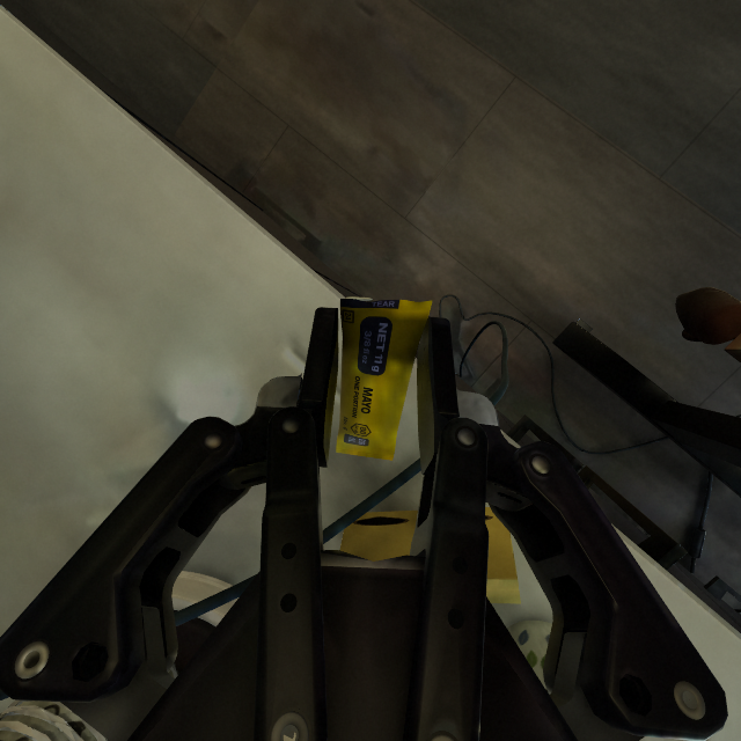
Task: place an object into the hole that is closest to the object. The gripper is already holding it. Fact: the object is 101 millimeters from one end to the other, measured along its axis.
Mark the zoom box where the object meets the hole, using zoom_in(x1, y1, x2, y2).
zoom_in(230, 270, 590, 630)
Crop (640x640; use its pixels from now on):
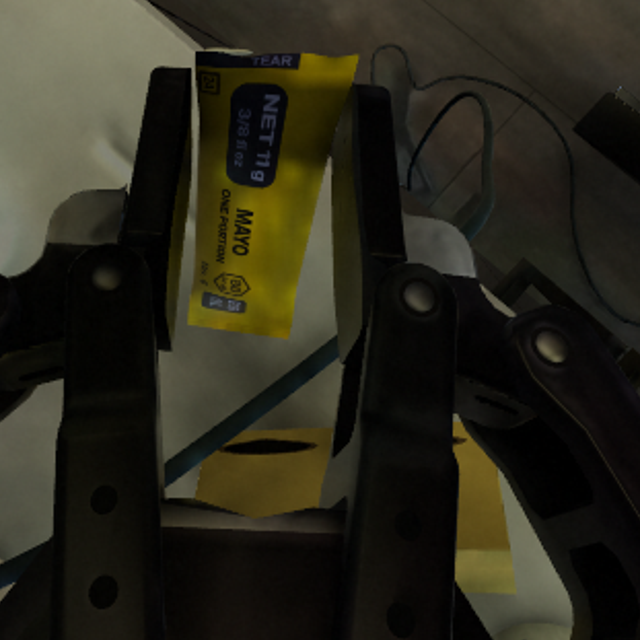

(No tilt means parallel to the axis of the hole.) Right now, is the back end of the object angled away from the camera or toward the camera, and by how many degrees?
Toward the camera, 19 degrees

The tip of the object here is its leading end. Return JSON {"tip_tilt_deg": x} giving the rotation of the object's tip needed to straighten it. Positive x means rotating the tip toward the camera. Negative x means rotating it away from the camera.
{"tip_tilt_deg": 19}

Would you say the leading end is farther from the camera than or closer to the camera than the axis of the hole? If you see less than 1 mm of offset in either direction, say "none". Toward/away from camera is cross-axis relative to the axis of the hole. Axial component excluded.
closer

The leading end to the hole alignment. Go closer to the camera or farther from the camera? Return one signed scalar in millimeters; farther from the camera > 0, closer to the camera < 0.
3.1

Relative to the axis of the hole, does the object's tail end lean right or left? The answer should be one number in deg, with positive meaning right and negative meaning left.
15

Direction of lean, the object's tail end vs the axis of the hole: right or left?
right
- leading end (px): x=238, y=331
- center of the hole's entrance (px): x=266, y=446
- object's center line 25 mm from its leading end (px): x=244, y=282
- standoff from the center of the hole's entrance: 57.4 mm
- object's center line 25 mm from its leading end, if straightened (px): x=211, y=269
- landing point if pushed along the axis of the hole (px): x=286, y=445
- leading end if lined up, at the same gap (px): x=215, y=333
